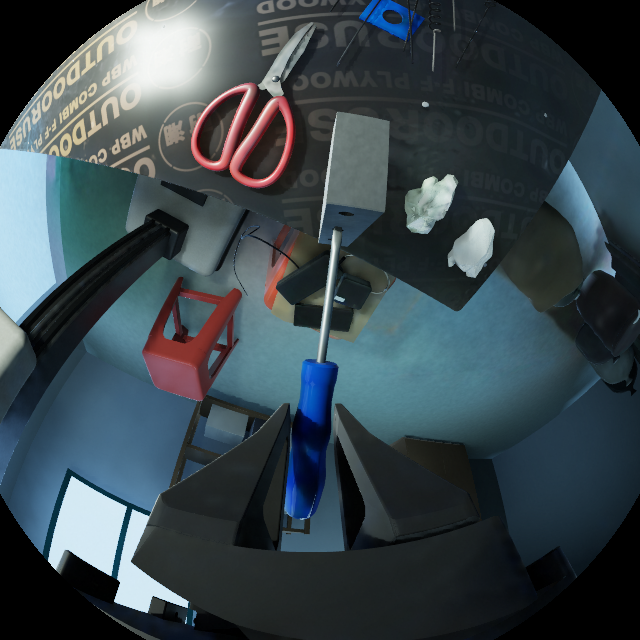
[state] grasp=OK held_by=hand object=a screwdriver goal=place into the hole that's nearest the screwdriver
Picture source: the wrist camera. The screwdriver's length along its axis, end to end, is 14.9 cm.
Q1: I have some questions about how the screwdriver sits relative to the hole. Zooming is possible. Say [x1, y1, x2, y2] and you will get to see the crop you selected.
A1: [290, 190, 390, 290]
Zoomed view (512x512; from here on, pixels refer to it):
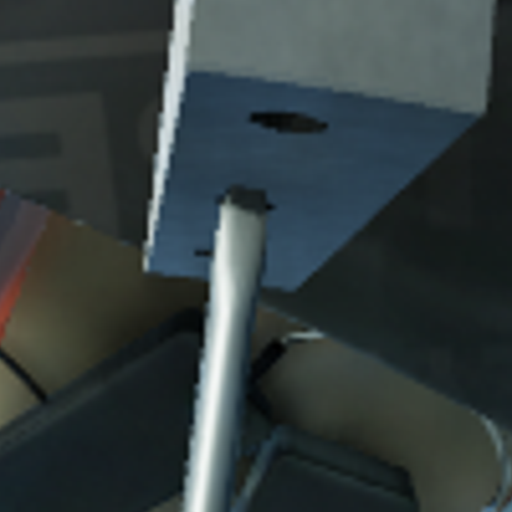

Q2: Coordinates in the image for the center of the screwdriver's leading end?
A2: (248, 188)

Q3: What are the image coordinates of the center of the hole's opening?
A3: (245, 203)

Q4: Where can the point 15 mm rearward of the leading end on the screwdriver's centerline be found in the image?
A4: (228, 342)

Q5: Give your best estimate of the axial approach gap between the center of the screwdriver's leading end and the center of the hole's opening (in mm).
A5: 0.7

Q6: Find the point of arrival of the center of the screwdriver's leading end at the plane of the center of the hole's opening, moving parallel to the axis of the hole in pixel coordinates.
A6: (248, 181)

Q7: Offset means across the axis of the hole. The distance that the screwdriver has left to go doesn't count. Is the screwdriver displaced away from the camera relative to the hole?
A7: No

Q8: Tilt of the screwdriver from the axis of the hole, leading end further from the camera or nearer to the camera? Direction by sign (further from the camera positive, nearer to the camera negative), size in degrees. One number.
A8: +10

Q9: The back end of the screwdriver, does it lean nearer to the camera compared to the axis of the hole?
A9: yes
